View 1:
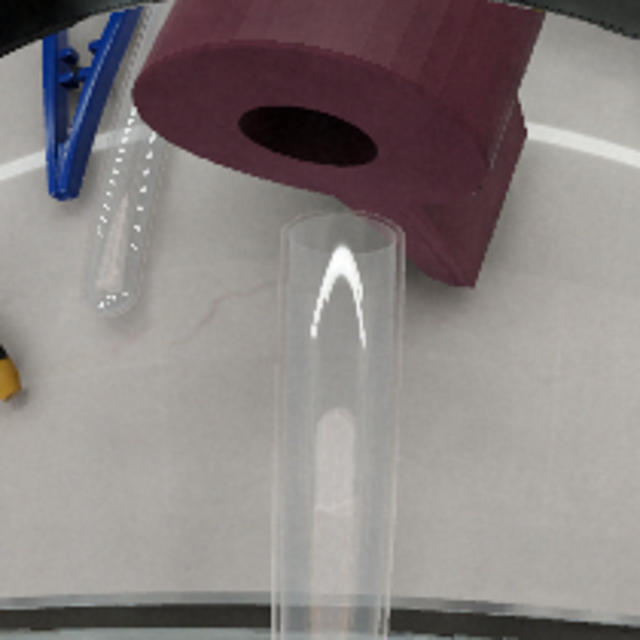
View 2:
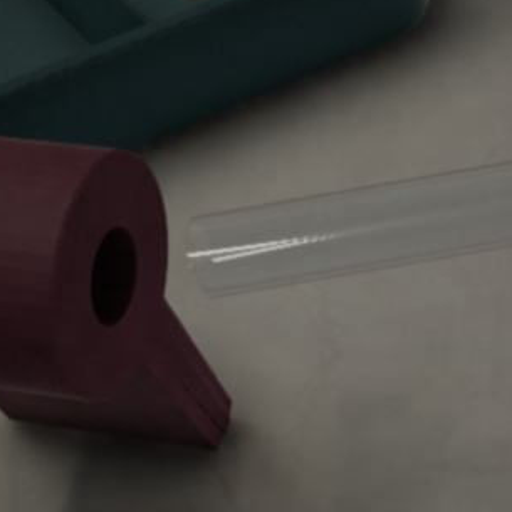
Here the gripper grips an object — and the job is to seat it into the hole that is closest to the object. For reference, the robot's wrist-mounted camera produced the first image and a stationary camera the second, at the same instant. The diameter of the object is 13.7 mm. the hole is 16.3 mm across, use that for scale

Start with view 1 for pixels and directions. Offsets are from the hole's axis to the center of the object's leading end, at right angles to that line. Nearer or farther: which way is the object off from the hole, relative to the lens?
Nearer

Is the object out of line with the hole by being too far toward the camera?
Yes

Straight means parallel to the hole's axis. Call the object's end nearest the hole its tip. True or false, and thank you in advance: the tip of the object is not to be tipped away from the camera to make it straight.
True

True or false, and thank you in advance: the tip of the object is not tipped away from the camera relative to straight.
False

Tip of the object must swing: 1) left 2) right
2

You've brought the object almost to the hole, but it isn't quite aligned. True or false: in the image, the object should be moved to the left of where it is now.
True

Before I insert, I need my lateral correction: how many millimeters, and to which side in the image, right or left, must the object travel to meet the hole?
7.5 mm, left
